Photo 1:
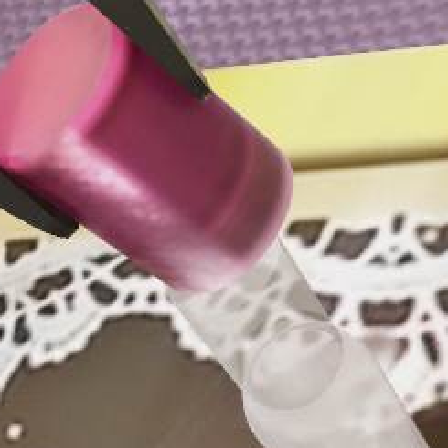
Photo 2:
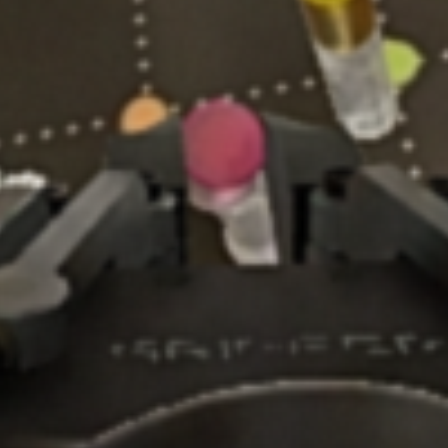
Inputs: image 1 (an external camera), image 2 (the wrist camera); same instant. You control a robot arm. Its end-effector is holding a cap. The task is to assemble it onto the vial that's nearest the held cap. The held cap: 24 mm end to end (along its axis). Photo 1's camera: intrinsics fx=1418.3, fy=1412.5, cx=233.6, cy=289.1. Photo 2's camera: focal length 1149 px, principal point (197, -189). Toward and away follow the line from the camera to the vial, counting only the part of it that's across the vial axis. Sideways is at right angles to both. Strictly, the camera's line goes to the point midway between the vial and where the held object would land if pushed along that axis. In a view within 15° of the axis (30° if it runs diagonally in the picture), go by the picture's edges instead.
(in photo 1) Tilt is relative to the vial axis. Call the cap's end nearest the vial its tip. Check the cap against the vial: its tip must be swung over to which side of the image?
Left

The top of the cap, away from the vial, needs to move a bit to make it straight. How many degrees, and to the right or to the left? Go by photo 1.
15° to the right

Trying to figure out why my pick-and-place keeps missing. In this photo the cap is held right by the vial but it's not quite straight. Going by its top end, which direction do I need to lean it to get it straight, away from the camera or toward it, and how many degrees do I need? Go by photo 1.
Toward the camera, 11°

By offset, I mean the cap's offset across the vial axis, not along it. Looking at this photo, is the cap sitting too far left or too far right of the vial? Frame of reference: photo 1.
It's sitting too far right.

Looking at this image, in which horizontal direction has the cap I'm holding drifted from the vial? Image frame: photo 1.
To the right.
